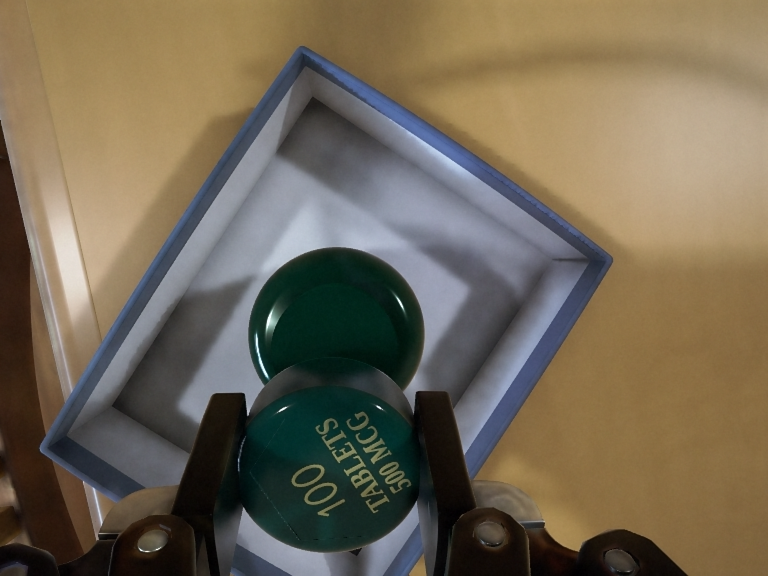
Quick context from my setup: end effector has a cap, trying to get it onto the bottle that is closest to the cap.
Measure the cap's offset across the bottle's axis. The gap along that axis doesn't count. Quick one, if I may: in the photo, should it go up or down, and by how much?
Up, 18.7 mm

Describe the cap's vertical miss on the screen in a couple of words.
Too far down

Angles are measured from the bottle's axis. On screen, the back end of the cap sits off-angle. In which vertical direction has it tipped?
Down

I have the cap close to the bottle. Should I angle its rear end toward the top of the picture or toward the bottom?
Top
